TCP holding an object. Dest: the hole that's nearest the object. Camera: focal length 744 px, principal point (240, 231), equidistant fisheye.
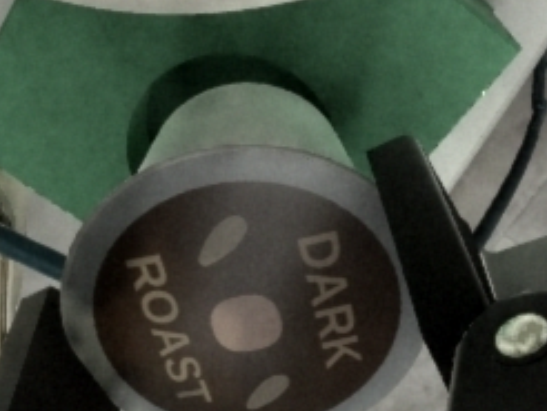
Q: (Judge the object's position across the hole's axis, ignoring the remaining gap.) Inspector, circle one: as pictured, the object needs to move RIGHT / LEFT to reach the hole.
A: Left
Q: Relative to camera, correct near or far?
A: Far
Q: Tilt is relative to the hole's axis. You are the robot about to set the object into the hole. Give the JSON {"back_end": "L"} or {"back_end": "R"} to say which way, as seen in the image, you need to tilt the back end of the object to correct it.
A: {"back_end": "L"}
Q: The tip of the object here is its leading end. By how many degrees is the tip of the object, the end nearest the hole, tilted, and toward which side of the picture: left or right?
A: 7.0° to the left
